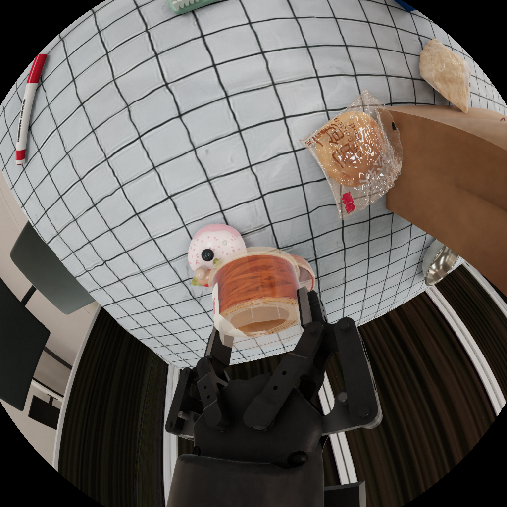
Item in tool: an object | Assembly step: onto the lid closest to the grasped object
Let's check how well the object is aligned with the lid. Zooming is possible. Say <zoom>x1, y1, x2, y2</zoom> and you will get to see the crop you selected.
<zoom>100, 150, 330, 380</zoom>
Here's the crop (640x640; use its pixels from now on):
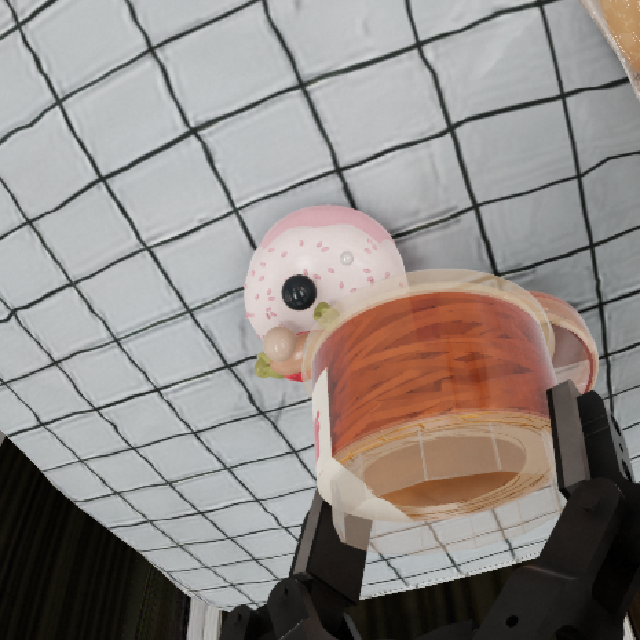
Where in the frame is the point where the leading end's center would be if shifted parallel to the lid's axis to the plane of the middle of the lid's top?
(424, 333)
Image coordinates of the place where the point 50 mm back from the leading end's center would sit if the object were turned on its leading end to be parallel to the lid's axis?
(449, 476)
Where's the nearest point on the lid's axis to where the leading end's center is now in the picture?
(517, 409)
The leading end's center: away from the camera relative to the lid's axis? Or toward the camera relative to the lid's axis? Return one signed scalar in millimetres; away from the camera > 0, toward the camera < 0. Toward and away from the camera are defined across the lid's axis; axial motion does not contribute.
-40
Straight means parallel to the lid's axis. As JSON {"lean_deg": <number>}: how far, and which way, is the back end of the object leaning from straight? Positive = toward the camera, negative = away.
{"lean_deg": -11}
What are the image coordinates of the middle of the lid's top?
(511, 389)
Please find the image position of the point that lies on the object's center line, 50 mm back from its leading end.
(451, 492)
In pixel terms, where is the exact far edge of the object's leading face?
(449, 412)
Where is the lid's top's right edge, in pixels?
(600, 364)
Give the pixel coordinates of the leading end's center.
(427, 354)
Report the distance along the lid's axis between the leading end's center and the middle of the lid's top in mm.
11 mm
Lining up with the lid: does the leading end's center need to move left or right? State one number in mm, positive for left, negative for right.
-26
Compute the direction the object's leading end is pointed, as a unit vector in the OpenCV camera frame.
[-0.13, -0.73, 0.67]
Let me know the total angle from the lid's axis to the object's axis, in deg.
12 deg
